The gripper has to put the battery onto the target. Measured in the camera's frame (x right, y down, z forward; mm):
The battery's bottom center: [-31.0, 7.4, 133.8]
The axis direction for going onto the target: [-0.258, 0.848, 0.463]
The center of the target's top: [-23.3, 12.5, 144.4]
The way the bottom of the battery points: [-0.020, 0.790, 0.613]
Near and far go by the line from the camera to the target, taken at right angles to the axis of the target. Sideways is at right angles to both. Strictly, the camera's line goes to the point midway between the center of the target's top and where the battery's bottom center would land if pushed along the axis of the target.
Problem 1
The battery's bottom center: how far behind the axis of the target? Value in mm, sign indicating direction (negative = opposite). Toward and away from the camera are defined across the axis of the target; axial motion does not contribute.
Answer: -6
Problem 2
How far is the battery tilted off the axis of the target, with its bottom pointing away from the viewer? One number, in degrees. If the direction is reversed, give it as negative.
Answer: 9
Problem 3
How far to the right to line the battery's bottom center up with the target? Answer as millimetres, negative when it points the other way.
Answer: 10
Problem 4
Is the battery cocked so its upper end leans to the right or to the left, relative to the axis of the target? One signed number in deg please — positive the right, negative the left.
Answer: -14
